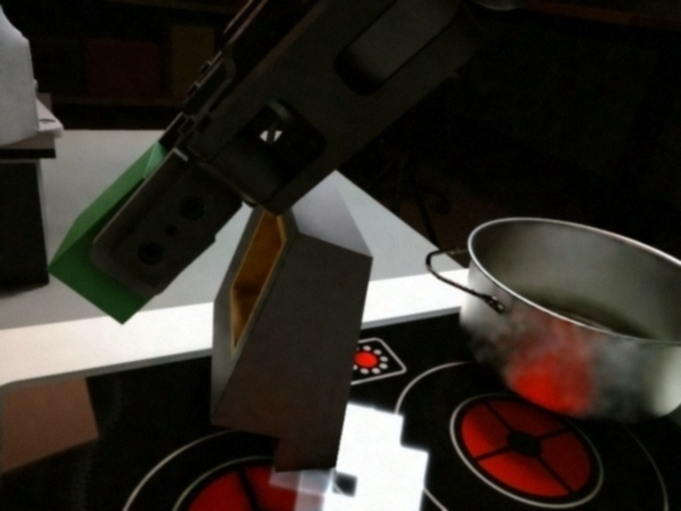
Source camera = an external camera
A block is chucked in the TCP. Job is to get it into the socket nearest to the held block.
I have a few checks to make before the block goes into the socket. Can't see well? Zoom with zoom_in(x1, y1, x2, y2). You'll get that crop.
zoom_in(30, 161, 380, 511)
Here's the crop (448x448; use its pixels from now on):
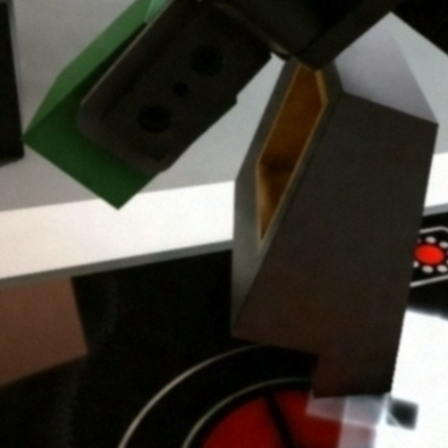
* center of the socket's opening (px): (286, 138)
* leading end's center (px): (182, 122)
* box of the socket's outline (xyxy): [258, 45, 322, 242]
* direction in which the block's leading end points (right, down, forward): [0.63, 0.63, 0.45]
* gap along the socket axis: 28 mm
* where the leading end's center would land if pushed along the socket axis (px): (288, 154)
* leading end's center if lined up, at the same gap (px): (185, 106)
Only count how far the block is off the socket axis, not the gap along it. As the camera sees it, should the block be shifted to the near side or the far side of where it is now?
the far side
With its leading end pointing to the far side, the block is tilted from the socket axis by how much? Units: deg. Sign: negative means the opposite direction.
+11
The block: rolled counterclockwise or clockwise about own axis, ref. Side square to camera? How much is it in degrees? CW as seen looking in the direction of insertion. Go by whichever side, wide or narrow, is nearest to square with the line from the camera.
clockwise, 22°
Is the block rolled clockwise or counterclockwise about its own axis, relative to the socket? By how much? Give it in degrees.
counterclockwise, 1°
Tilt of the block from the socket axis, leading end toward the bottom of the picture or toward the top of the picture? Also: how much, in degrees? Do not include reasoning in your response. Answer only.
down, 22°
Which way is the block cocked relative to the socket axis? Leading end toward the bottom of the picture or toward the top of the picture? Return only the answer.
down
